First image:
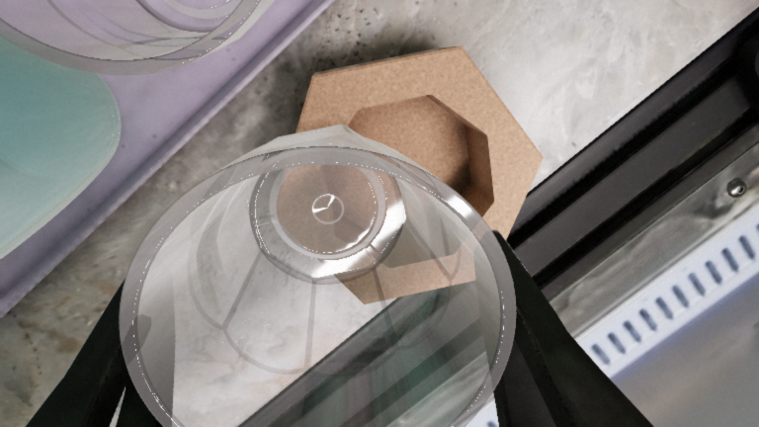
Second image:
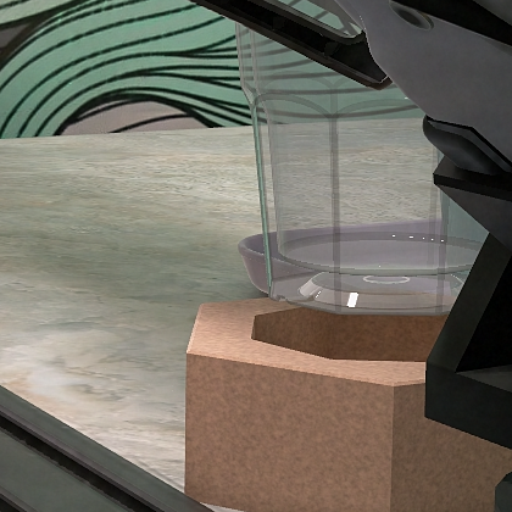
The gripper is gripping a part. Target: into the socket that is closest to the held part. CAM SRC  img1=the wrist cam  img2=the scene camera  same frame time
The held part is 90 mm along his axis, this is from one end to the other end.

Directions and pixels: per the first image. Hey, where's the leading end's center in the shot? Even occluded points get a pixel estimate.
[328, 206]
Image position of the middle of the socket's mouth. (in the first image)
[409, 186]
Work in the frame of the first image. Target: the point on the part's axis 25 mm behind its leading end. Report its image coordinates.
[328, 229]
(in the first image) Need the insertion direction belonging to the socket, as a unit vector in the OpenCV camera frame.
[-0.10, -0.32, 0.94]
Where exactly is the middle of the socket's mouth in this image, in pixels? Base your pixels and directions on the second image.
[389, 330]
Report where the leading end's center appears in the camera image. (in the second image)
[386, 293]
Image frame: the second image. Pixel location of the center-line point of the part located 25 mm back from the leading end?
[387, 199]
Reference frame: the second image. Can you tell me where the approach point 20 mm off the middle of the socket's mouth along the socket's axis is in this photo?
[391, 252]
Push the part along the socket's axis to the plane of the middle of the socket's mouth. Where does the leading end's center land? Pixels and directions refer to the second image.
[385, 303]
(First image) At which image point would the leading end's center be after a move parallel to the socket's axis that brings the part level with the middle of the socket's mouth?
[328, 204]
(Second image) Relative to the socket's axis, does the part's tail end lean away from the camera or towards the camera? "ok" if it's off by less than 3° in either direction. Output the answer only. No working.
ok
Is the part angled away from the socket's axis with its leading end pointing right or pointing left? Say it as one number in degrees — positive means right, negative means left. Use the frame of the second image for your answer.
0.7
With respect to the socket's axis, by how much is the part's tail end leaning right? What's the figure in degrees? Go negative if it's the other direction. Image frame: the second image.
-0.7
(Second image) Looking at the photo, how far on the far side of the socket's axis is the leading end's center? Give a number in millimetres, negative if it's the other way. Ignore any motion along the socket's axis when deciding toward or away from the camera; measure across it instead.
34
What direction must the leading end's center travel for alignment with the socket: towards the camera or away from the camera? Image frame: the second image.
towards
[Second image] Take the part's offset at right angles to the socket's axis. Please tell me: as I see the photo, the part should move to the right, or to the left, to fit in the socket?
To the right
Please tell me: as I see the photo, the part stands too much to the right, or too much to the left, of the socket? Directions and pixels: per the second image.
Too much to the left
